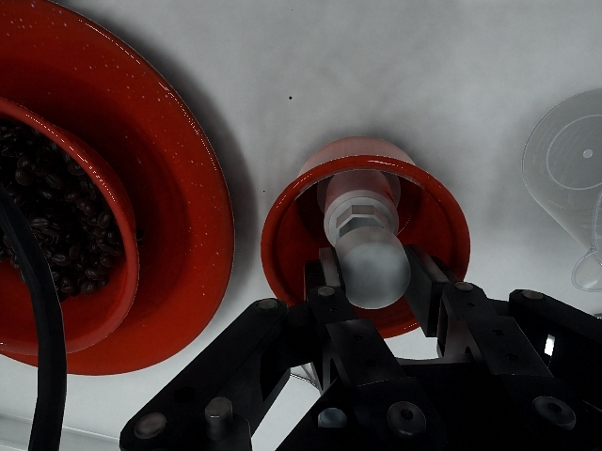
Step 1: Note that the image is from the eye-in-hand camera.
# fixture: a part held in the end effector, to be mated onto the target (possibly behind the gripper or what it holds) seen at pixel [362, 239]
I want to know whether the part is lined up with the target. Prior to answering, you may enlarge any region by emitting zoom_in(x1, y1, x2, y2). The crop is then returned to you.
zoom_in(310, 190, 430, 310)
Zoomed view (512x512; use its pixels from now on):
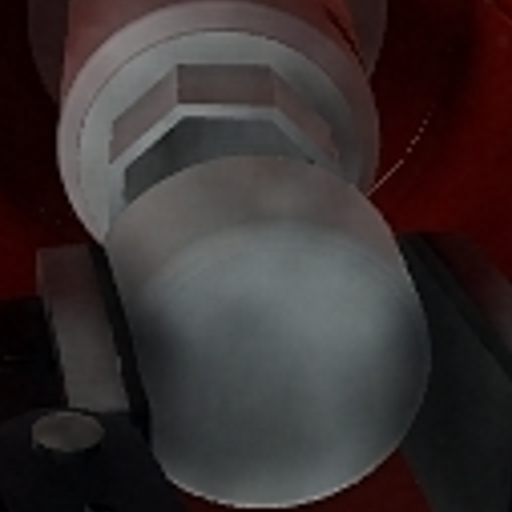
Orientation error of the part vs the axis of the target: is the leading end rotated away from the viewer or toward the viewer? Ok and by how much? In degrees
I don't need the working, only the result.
away, 2 degrees
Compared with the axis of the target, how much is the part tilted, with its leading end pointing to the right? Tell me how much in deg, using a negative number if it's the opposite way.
-8
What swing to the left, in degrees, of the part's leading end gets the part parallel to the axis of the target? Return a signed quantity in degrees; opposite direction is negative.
-8
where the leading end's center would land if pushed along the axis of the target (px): (236, 230)
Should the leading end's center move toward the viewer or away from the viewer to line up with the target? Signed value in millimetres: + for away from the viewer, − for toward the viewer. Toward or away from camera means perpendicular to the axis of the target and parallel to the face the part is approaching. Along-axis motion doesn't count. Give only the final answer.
-2.4
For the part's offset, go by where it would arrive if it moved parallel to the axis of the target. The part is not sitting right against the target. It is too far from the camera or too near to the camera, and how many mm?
Too far from the camera, by 2.4 mm.
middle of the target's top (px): (224, 211)
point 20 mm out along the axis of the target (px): (232, 298)
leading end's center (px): (243, 304)
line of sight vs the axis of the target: 26 degrees
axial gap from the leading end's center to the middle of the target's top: 16.9 mm
